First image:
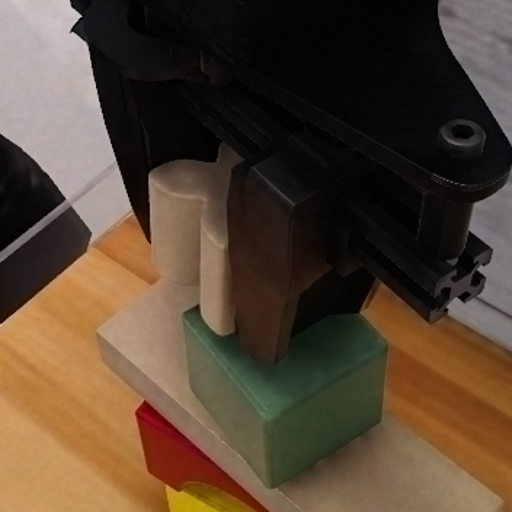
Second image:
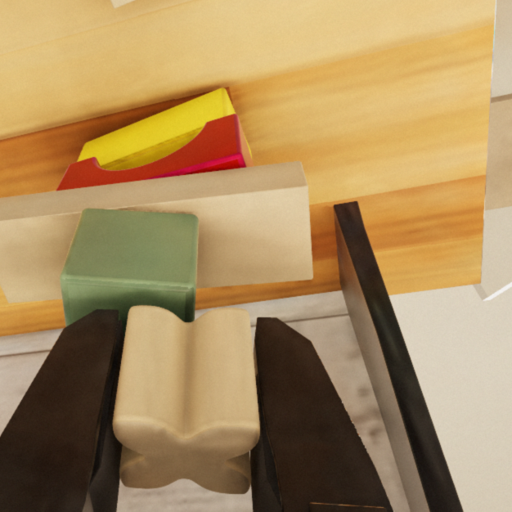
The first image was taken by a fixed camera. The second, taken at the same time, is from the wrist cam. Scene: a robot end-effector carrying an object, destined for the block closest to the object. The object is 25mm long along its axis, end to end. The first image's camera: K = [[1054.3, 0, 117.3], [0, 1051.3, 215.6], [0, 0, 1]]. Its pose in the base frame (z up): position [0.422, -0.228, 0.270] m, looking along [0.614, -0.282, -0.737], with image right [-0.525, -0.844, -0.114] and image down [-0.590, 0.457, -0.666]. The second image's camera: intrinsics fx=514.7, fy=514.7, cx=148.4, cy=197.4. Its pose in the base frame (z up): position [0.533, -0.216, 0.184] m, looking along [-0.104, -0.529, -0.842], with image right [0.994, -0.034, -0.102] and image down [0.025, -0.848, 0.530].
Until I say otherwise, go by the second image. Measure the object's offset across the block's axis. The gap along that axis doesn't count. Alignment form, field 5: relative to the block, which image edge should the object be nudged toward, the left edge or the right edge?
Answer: Left edge
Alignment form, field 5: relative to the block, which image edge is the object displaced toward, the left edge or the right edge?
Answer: Right edge
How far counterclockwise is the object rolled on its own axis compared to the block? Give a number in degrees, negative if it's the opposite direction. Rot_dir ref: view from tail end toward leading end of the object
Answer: 1
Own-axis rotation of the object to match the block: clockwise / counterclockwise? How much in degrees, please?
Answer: 1 degree clockwise
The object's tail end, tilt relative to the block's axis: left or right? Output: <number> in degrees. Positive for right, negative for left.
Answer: 1
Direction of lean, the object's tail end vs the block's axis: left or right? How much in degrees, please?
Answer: 1 degree right
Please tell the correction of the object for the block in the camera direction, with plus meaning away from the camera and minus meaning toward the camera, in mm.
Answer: +2.8 mm
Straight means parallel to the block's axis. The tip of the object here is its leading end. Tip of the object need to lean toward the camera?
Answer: No
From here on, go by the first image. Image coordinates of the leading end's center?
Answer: (234, 275)
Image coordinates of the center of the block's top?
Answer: (282, 325)
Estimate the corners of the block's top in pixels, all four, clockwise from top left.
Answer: (178, 310), (298, 244), (391, 340), (264, 416)
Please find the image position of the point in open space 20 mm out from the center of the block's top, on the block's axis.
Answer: (282, 258)
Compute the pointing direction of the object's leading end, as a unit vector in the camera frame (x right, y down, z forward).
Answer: [0.05, 0.71, 0.70]
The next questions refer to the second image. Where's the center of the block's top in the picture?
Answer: (128, 333)
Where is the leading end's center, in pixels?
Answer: (187, 342)
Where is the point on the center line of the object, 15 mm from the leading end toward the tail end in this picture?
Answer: (186, 407)
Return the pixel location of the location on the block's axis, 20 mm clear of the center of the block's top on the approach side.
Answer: (113, 412)
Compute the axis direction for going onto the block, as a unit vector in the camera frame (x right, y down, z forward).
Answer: [0.10, -0.53, 0.84]
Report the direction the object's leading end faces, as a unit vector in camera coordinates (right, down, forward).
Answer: [0.08, -0.60, 0.79]
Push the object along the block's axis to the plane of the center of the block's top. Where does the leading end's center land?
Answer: (188, 331)
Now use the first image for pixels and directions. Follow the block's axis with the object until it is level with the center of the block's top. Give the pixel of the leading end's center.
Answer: (235, 284)
